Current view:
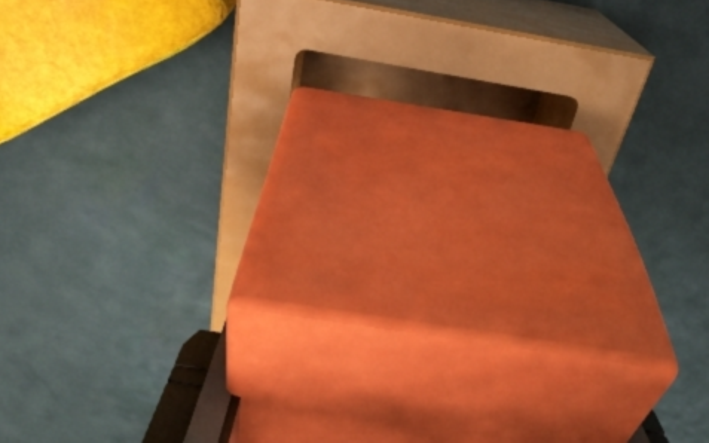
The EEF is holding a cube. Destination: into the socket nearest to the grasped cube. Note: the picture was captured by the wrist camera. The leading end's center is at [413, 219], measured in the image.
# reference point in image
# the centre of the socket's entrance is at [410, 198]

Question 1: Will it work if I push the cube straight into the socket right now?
No. Tilt the cube's tail end 3° to the right and 9° nearer to the camera, pivoting on its leading end. Then guide it straight in.
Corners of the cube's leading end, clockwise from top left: [294, 81], [588, 129], [504, 325], [274, 291]
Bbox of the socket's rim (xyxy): [266, 46, 581, 320]
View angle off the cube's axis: 39°
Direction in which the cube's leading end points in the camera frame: [0.06, -0.62, 0.78]
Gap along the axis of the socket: 1.2 cm
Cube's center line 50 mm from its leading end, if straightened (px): [424, 347]
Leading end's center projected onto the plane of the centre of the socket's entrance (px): [412, 197]
